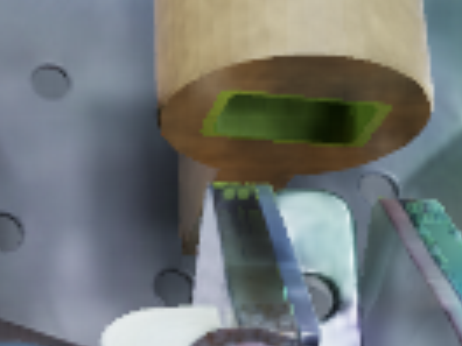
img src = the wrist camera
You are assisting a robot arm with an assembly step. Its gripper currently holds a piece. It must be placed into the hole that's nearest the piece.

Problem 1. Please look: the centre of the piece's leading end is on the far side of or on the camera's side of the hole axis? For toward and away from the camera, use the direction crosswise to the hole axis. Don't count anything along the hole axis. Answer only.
Far side

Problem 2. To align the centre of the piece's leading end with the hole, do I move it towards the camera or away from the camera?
Towards

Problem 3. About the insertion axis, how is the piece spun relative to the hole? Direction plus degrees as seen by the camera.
CCW 14°

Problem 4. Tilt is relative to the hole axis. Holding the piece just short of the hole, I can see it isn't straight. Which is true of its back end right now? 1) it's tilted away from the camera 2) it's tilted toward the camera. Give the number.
1

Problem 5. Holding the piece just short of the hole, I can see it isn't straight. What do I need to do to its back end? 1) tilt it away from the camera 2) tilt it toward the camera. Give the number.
2

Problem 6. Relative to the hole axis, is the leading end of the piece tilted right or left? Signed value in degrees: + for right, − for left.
0

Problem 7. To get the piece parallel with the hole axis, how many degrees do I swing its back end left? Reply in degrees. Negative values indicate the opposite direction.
0

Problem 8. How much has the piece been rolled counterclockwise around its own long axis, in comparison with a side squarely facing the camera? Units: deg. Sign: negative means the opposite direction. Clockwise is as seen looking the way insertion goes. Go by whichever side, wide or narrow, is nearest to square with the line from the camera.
-5

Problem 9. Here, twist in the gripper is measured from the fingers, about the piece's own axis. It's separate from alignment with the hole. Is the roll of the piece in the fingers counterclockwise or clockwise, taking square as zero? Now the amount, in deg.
Counterclockwise, 7°

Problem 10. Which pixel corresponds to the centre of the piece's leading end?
(298, 194)

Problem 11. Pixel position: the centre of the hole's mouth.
(293, 120)

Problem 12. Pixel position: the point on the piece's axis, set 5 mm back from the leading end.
(300, 235)

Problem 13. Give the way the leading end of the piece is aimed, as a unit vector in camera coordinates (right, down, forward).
[0.00, -0.93, 0.37]

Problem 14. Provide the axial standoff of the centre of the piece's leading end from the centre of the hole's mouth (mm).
9 mm

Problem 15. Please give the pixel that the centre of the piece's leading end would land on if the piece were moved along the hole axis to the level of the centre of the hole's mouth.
(294, 128)
